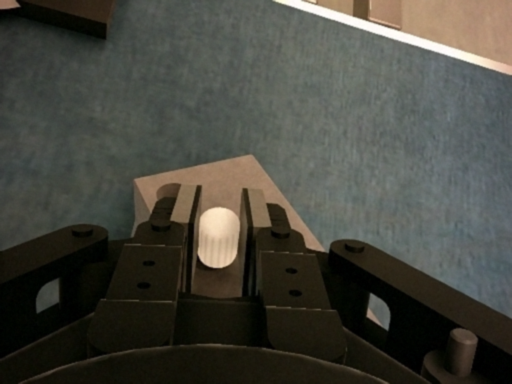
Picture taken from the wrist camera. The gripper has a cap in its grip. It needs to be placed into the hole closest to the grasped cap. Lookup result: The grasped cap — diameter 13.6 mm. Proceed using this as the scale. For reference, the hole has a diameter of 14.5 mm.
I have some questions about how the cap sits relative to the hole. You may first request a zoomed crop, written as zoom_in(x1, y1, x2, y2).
zoom_in(140, 190, 290, 340)
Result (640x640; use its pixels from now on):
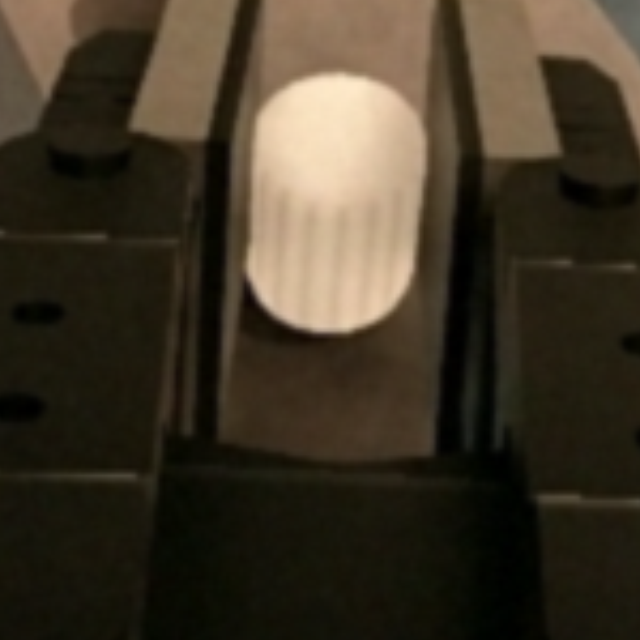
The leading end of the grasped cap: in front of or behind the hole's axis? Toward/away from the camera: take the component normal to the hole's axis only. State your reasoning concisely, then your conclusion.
Leading end at (328, 272), hole at (288, 278)
Gap along the axis ≈ 5.8 mm
Pushed straight in, it lands at (323, 318)
Its miss has a component of 37.1 px toward the viewer
Scale that way ≈ 8.86 px/mm
Offset = 37.1 / 8.86 = 4.2 mm
Final answer: in front
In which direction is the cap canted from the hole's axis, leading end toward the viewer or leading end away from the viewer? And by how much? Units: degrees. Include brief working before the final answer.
Leading end at (328, 272)
10 mm back along its center line: (334, 198)
If it were straight, that would be at (335, 187)
The difference has a component of 10.7 px toward the viewer
At about 9.0 px/mm, that's 10.7 / 9.0 = 1.2 mm
Its back end leans asin(1.2 / 10) = 7° that way, so its leading end points away from the viewer
Final answer: 7° away
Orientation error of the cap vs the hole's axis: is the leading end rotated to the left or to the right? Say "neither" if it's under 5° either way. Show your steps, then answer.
Leading end at (328, 272)
10 mm back along its center line: (334, 198)
If it were straight, that would be at (335, 187)
The difference has a component of 0.6 px to the left
At about 12.61 px/mm, that's 0.6 / 12.61 = 0.0 mm
Its back end leans asin(0.0 / 10) = 0° that way
Final answer: neither
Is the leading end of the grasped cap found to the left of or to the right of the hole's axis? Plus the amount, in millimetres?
3.2 mm right
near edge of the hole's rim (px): (282, 344)
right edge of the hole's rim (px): (374, 285)
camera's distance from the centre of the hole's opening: 19.8 cm
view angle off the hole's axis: 42°
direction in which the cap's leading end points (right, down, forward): [-0.10, 0.67, 0.73]
